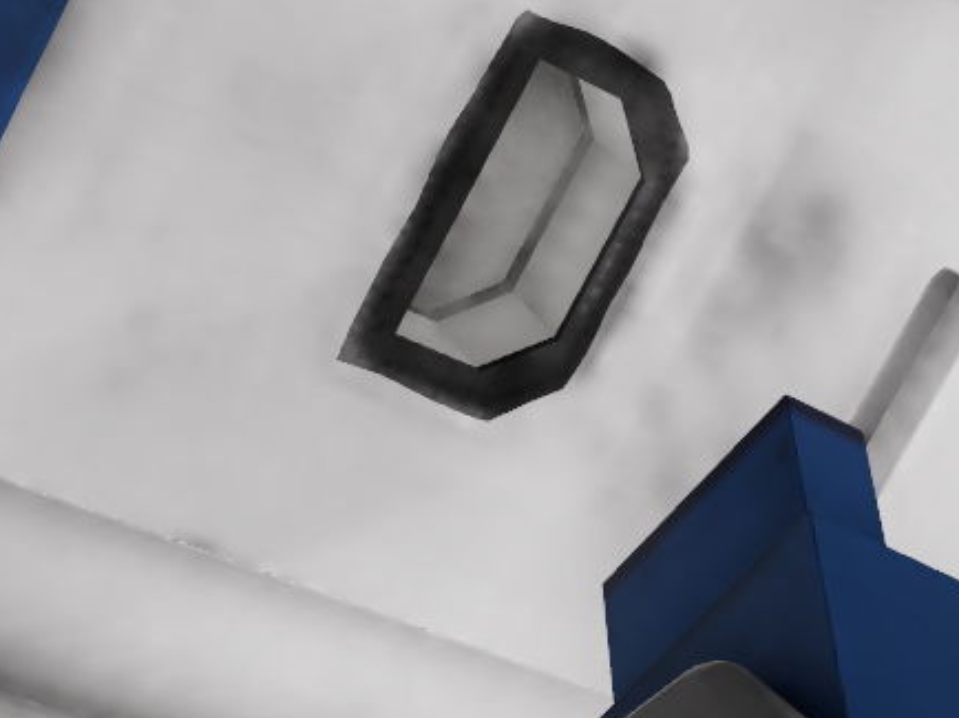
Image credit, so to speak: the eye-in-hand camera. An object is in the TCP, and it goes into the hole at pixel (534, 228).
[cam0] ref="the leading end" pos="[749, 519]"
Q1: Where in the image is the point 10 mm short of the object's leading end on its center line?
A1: [771, 658]

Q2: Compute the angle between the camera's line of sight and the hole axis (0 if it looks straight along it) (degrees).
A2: 27

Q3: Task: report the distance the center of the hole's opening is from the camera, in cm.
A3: 15.4 cm

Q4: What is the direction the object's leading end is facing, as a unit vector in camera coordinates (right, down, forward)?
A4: [-0.08, -0.68, 0.73]

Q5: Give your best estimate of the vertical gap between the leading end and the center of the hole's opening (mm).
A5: 21.1

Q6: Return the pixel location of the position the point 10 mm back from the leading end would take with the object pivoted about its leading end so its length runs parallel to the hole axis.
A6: [829, 600]

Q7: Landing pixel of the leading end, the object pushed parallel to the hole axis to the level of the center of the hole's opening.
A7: [609, 377]

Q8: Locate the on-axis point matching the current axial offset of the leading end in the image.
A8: [670, 357]

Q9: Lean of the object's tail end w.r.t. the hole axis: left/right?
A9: Left

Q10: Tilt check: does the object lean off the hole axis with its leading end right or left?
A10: Right

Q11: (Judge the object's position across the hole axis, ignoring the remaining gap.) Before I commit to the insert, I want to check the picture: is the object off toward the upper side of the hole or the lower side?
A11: It's off toward the lower side in the picture.

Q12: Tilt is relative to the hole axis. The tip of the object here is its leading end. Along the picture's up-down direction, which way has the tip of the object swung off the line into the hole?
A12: Upward

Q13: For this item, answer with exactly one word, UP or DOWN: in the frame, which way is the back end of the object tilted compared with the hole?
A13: DOWN
